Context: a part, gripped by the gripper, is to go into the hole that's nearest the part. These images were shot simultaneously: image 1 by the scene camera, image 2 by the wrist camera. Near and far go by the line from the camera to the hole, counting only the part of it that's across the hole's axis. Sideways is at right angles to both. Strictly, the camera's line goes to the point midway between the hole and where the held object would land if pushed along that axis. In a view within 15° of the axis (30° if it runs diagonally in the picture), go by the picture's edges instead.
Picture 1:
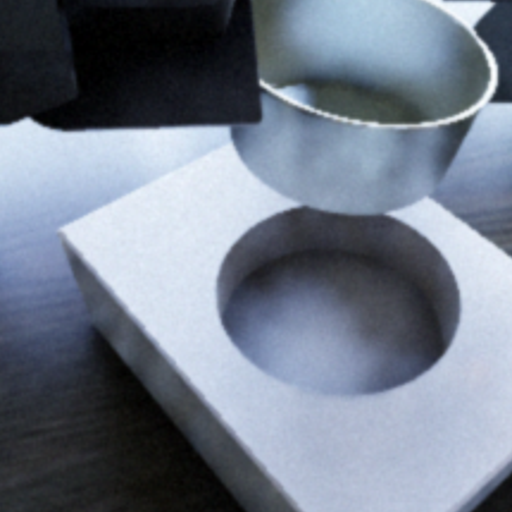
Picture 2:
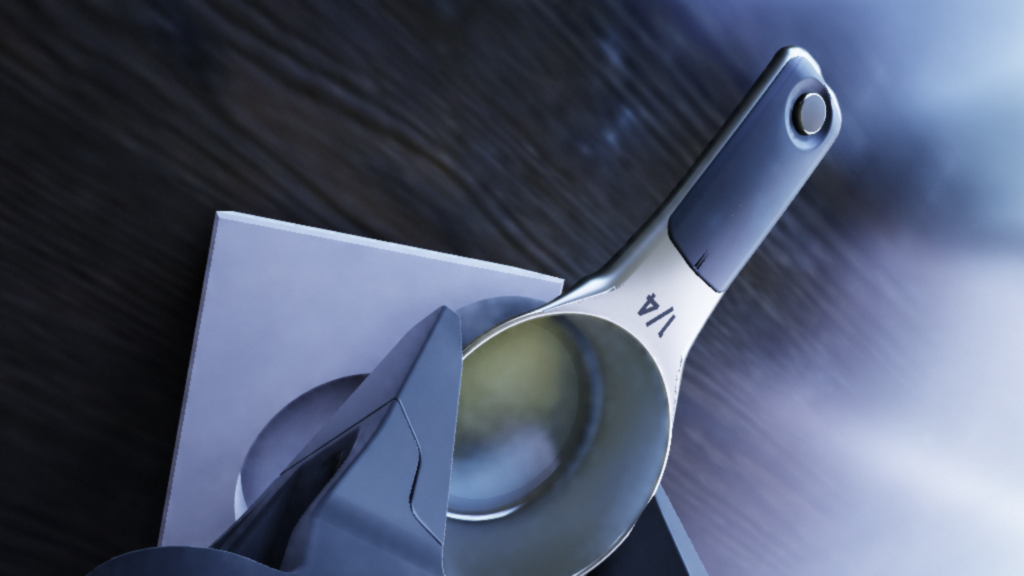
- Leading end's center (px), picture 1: (338, 142)
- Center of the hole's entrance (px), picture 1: (337, 289)
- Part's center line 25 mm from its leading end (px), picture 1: (362, 44)
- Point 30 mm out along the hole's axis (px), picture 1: (353, 190)
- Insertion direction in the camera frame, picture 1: [-0.02, 0.56, 0.83]
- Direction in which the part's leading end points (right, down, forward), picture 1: [-0.12, 0.57, 0.81]
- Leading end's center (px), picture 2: (496, 409)
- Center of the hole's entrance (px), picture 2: (367, 490)
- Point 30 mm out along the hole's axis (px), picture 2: (386, 559)
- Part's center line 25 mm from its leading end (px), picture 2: (549, 458)
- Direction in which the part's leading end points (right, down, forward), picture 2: [-0.43, -0.19, 0.88]
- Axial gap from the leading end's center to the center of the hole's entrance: 14 mm
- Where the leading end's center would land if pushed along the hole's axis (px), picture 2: (478, 392)
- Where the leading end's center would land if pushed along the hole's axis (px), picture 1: (333, 186)
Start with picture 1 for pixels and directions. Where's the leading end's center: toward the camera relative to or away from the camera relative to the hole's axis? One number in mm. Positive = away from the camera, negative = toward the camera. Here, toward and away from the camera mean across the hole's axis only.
35
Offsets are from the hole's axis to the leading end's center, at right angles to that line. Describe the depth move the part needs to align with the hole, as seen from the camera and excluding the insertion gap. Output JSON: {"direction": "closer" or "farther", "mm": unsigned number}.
{"direction": "closer", "mm": 35}
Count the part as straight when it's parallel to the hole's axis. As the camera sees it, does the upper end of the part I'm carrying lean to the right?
Yes
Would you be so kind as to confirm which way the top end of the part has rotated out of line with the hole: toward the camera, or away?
Away
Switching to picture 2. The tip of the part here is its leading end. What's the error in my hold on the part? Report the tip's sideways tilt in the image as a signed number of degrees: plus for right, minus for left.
-2.3°
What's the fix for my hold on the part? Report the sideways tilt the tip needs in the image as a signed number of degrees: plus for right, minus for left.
2.3°
